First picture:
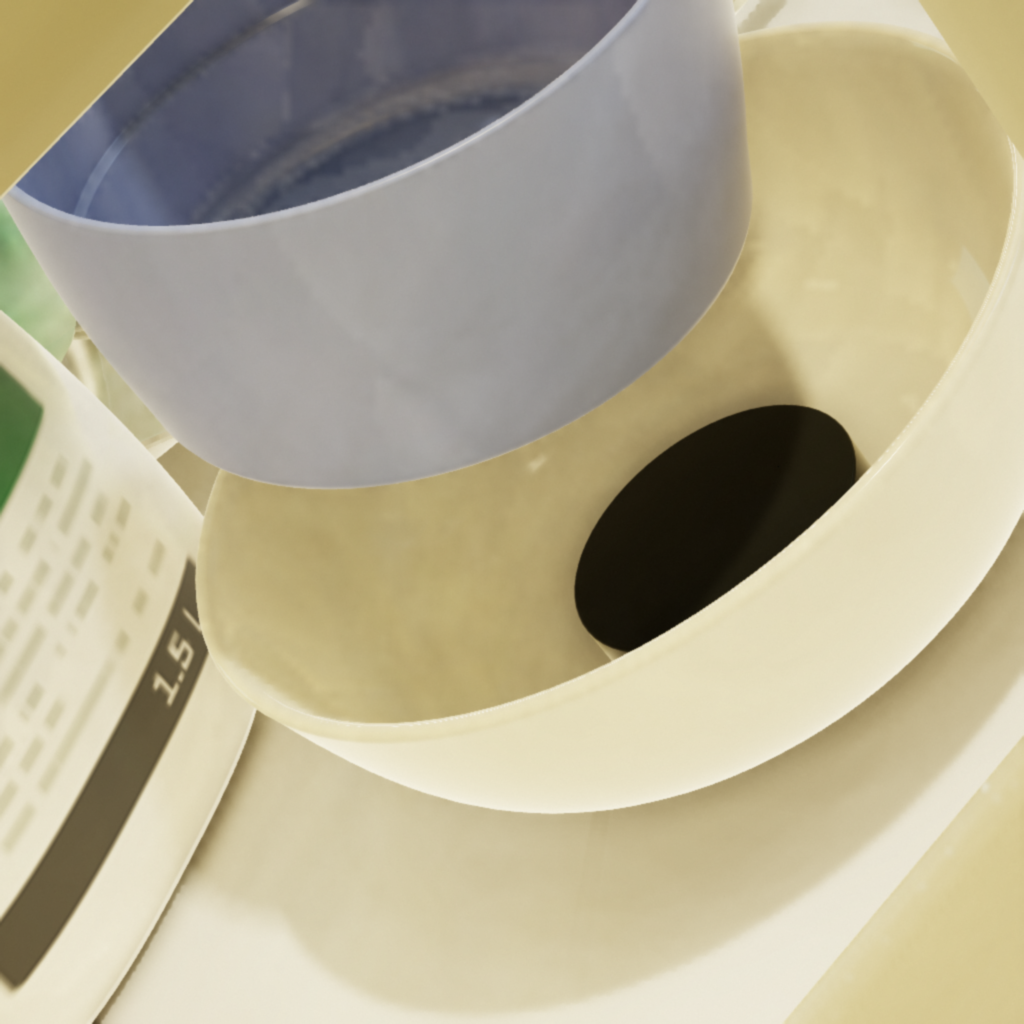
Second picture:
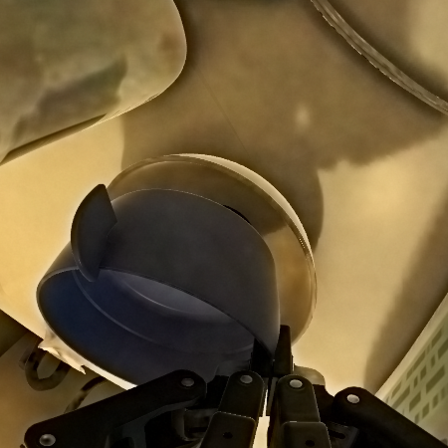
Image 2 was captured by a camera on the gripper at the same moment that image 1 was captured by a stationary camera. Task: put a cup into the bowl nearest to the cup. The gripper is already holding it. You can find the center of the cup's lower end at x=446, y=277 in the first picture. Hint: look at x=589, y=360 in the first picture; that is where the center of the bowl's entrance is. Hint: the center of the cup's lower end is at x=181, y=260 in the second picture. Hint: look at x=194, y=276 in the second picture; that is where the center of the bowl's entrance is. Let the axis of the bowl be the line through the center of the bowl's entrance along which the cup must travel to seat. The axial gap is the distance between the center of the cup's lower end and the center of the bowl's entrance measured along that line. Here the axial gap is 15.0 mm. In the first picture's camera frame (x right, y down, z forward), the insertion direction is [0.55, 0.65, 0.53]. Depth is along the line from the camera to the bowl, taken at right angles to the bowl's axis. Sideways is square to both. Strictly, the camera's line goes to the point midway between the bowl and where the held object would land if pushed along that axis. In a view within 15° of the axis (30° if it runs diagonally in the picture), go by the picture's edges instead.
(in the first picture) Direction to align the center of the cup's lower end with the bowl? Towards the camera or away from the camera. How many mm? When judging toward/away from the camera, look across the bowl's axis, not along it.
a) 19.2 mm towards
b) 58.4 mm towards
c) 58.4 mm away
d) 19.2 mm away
a
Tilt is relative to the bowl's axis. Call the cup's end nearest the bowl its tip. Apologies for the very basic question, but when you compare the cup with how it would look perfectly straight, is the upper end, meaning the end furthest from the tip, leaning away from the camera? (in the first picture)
No
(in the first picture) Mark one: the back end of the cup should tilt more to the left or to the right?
left
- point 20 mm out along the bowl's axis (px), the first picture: x=513, y=265
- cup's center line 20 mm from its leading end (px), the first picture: x=403, y=170
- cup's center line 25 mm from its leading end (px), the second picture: x=167, y=300
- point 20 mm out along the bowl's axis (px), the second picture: x=178, y=297
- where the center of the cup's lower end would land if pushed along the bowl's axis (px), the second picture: x=194, y=245
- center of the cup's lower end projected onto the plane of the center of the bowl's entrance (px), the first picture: x=502, y=346
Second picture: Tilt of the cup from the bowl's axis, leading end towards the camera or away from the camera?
towards
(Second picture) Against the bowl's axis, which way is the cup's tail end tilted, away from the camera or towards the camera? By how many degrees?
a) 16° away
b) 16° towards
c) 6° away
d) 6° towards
c
